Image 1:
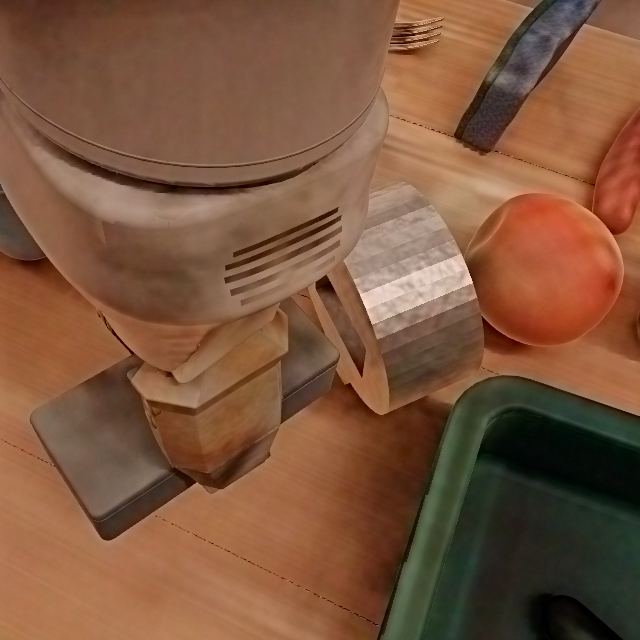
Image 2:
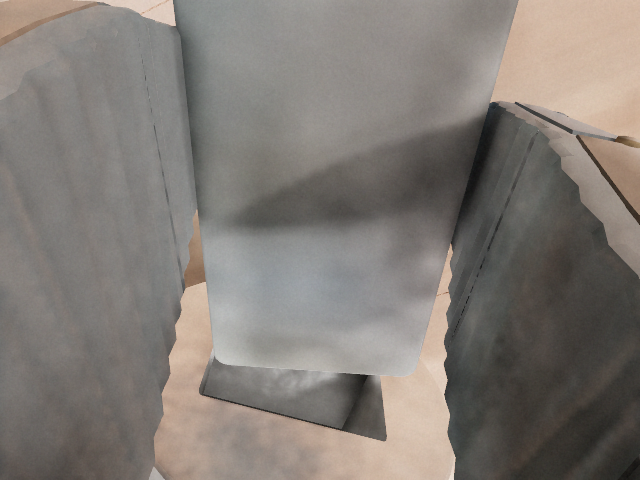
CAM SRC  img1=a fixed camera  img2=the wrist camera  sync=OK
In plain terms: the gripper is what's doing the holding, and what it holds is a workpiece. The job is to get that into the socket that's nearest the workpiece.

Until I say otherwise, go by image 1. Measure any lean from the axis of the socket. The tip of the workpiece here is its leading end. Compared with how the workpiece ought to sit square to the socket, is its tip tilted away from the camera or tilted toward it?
Away from the camera

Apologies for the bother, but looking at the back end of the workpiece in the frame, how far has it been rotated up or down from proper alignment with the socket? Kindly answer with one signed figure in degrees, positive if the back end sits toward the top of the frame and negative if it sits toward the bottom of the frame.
-8.9°

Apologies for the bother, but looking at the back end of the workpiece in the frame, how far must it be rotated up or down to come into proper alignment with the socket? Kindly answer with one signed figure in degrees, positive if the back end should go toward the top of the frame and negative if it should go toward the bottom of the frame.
+8.9°

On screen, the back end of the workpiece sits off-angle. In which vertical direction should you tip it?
Up
